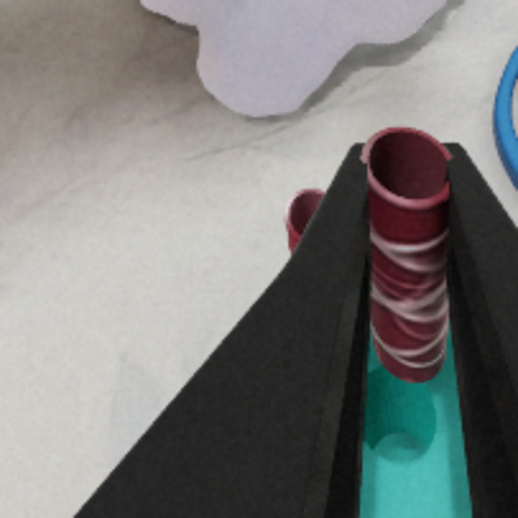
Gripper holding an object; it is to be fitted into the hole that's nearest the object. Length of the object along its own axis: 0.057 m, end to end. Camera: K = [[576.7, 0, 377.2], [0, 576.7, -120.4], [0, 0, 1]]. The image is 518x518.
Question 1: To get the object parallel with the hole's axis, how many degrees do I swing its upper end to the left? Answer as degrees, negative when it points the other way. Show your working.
Leading end at [408, 341]
50 mm back along its center line: [408, 190]
If it were straight, that would be at [391, 190]
The difference has a component of 17.1 px to the right
At about 6.15 px/mm, that's 17.1 / 6.15 = 2.8 mm
Its upper end leans asin(2.8 / 50) = 3° that way, so its leading end points to the left
Final answer: +3
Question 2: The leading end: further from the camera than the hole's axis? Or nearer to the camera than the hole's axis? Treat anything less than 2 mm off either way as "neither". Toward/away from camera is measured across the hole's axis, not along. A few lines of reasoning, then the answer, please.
Leading end at [408, 341], hole at [394, 411]
Gap along the axis ≈ 10.9 mm
Pushed straight in, it lands at [411, 366]
Its miss has a component of 40.8 px further from the camera
Scale that way ≈ 6.01 px/mm
Offset = 40.8 / 6.01 = 6.8 mm
Final answer: further
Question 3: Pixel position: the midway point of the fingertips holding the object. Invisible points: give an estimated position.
[406, 170]
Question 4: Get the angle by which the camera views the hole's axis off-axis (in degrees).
19 degrees
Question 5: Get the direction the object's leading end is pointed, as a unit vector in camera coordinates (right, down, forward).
[0.03, 0.88, 0.48]
